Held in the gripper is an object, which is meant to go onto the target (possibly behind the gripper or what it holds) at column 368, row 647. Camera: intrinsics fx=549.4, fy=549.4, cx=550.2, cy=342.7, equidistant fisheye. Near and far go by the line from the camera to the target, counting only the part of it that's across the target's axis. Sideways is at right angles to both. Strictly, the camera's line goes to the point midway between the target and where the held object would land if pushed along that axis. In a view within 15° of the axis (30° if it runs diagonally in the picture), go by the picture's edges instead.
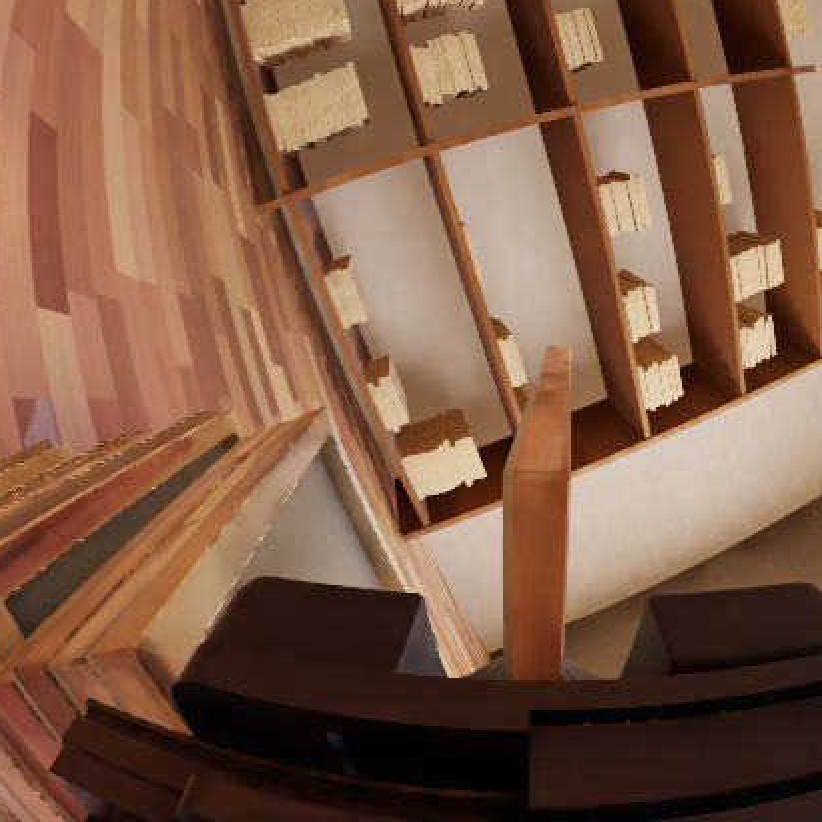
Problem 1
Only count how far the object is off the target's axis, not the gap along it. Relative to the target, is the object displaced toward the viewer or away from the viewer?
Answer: Away from the viewer
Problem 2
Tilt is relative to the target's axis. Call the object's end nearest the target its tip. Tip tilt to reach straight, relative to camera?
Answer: 3° toward the camera.
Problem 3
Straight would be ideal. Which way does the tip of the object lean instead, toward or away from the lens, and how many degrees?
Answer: Away from the lens, 3°
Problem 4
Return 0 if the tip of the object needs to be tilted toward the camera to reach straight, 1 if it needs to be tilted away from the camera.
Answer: 0
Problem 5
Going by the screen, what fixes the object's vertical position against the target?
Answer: Bring it lower
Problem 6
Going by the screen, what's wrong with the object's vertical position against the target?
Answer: It's high
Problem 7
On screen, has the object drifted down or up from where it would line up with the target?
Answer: Up
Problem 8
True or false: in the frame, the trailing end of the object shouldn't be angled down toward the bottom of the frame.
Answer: True
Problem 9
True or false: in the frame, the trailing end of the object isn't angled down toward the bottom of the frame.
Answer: False
